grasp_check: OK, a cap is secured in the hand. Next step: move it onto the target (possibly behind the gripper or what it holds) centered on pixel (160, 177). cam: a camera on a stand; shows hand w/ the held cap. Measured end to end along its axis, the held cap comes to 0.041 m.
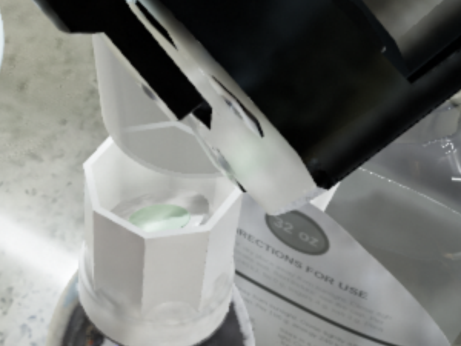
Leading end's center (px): [200, 96]
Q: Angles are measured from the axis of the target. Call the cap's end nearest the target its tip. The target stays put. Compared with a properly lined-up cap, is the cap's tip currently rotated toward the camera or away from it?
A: The tip is rotated 8° away from the camera.
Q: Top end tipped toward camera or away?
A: toward
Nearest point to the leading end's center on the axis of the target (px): [164, 124]
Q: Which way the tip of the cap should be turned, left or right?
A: It should be turned to the left.
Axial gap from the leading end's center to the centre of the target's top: 15 mm
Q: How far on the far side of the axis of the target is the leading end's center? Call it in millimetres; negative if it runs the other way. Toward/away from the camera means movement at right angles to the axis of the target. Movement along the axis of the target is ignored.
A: 8
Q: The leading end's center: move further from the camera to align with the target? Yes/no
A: No
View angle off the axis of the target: 40°
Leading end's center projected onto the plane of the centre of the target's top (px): [194, 149]
